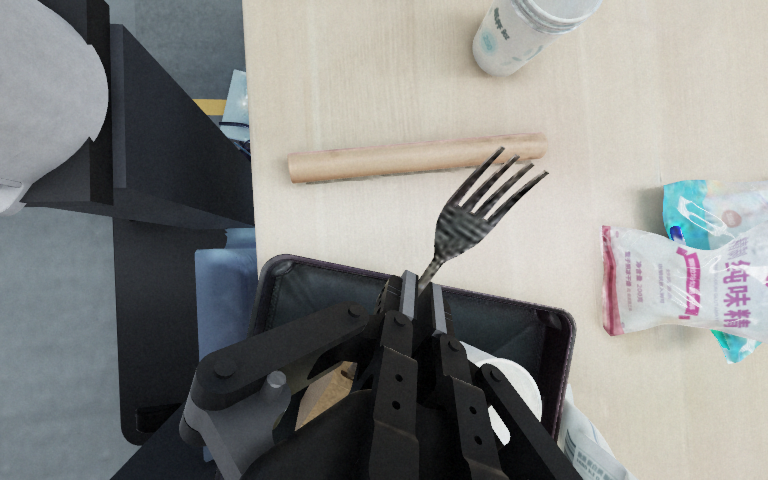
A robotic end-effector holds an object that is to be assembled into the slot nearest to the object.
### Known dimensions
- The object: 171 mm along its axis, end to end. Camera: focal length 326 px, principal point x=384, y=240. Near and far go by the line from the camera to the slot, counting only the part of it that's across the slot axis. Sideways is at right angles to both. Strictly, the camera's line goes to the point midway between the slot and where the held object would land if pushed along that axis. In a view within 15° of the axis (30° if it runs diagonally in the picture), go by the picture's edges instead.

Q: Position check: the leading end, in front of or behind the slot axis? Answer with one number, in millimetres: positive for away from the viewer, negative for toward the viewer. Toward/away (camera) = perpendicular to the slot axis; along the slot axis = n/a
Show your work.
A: Leading end at x=350, y=377, slot at x=348, y=376
Gap along the axis ≈ 2.0 mm
Pushed straight in, it lands at x=349, y=379
Its miss has a component of 2.1 px toward the viewer
Scale that way ≈ 1.11 px/mm
Offset = 2.1 / 1.11 = 1.9 mm
Answer: -1.9
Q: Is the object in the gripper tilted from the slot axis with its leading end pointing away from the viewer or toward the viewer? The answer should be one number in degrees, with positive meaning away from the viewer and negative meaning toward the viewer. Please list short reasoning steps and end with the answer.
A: Leading end at x=350, y=377
50 mm back along its center line: x=383, y=335
If it were straight, that would be at x=387, y=324
The difference has a component of 10.2 px toward the viewer
At about 0.97 px/mm, that's 10.2 / 0.97 = 10.5 mm
Its back end leans asin(10.5 / 50) = 12° that way, so its leading end points away from the viewer
Answer: 12
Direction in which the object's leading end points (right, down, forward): [-0.43, 0.72, 0.55]
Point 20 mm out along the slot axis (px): x=362, y=356
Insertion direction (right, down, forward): [-0.48, 0.80, 0.36]
